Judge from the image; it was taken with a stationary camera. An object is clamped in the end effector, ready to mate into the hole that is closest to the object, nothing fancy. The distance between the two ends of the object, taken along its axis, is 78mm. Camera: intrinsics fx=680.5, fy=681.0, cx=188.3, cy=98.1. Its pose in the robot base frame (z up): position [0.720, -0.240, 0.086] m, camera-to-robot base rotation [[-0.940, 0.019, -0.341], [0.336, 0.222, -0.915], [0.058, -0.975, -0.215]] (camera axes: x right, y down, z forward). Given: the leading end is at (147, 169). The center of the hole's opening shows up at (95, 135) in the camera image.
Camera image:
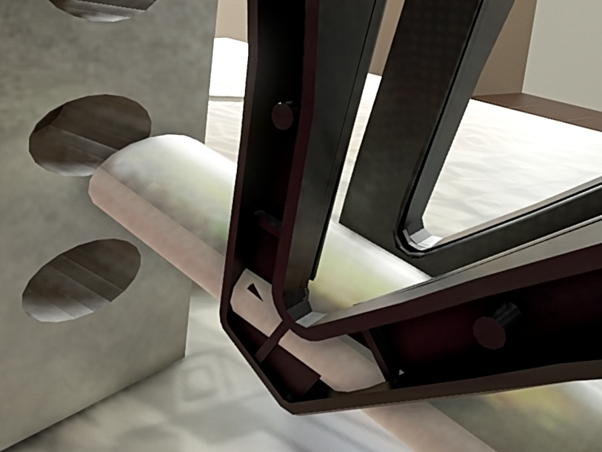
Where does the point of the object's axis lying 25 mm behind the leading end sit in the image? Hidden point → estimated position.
(268, 249)
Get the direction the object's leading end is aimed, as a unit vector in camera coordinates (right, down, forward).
[-0.68, -0.36, 0.63]
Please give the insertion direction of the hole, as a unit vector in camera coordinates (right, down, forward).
[-0.72, -0.19, 0.66]
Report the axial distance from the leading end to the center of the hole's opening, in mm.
14
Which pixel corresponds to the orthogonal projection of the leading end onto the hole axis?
(150, 154)
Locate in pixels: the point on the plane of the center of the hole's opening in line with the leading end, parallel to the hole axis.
(92, 149)
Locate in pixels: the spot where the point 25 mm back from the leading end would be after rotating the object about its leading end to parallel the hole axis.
(276, 218)
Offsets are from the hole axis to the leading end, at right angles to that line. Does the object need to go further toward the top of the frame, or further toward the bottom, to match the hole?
Further toward the top
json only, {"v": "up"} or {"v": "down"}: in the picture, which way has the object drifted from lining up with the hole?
{"v": "down"}
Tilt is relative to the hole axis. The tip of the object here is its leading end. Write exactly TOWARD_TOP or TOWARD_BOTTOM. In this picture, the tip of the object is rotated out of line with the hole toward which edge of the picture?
TOWARD_TOP
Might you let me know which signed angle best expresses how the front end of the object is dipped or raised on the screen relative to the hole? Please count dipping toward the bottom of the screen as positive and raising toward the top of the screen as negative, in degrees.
-10°
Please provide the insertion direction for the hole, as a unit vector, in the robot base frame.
[0.45, -0.89, 0.00]
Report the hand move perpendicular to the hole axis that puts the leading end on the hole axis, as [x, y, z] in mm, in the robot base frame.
[-0.4, -0.2, 2.4]
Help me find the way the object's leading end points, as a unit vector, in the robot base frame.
[0.42, -0.89, 0.18]
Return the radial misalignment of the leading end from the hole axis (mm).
2
